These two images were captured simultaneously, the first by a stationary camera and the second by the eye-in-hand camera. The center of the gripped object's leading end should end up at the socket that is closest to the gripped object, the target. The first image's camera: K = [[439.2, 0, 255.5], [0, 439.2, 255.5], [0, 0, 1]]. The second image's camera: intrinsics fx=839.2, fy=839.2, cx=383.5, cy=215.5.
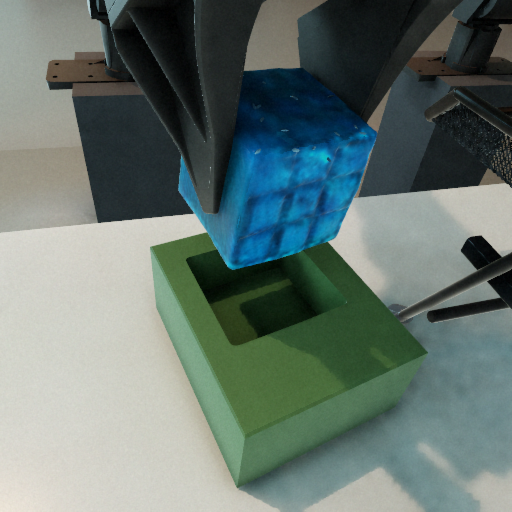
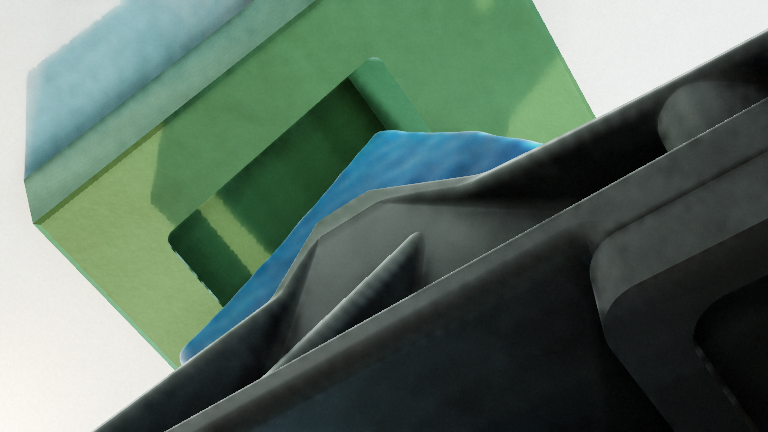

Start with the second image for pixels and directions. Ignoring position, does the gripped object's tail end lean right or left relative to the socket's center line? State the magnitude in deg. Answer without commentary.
4° right
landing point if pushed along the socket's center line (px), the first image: [251, 265]
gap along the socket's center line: 35.5 mm
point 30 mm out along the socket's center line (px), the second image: [411, 283]
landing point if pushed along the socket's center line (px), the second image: [316, 287]
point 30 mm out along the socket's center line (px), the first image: [270, 238]
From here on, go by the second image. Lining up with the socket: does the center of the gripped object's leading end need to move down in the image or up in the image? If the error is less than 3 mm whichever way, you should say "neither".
up
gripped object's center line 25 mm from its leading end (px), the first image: [267, 174]
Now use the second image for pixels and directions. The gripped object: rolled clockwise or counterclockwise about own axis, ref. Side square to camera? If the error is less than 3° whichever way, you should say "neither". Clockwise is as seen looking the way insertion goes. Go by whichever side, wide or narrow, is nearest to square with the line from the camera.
clockwise
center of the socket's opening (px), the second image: [355, 248]
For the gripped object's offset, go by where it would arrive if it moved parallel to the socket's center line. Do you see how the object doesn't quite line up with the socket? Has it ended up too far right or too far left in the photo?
It's ended up too far left.
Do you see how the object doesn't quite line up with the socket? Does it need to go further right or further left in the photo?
It needs to go further right.
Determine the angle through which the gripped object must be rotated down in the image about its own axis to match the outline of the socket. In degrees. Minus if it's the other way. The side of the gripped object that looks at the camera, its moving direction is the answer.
-3
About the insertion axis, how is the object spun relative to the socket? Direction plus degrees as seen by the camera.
CCW 3°
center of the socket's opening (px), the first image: [264, 280]
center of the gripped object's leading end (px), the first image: [257, 214]
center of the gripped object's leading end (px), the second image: [378, 338]
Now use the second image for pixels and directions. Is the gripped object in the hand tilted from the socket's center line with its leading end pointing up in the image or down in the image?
down
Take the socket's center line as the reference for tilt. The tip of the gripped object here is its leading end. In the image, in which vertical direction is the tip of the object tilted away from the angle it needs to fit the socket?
Down
